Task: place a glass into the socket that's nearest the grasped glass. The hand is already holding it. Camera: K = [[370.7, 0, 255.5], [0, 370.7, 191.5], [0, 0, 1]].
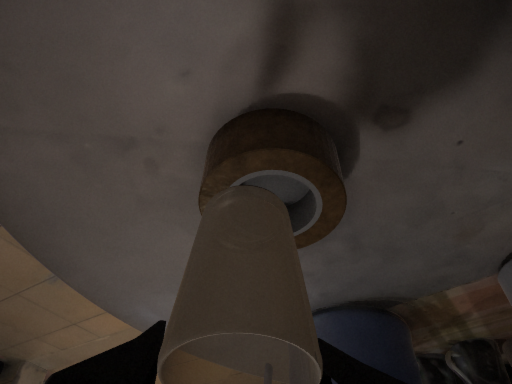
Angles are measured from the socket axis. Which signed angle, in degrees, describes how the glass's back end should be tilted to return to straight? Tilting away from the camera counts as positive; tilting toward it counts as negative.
+7°
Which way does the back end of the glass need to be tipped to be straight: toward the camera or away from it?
The back end needs to be tipped away from the camera.
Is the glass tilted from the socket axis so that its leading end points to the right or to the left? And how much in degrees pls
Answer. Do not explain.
left, 1 degree
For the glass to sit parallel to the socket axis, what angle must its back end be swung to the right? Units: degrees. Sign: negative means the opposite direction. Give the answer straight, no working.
-1
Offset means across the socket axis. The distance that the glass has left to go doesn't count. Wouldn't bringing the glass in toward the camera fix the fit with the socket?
No
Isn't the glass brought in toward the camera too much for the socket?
Yes
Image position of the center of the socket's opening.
(272, 208)
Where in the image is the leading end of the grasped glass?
(246, 217)
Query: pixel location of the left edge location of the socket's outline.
(227, 207)
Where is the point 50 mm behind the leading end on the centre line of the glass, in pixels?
(243, 280)
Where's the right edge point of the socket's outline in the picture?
(316, 209)
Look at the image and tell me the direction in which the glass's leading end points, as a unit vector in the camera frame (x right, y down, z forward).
[0.00, -0.60, 0.80]
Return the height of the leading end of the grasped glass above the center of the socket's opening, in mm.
13.7 mm
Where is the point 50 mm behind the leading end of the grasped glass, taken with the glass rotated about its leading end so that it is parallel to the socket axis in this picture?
(242, 287)
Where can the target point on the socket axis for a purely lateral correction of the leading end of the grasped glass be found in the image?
(272, 223)
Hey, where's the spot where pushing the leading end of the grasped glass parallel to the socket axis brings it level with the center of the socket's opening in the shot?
(247, 202)
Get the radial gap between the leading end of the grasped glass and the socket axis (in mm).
17.4 mm
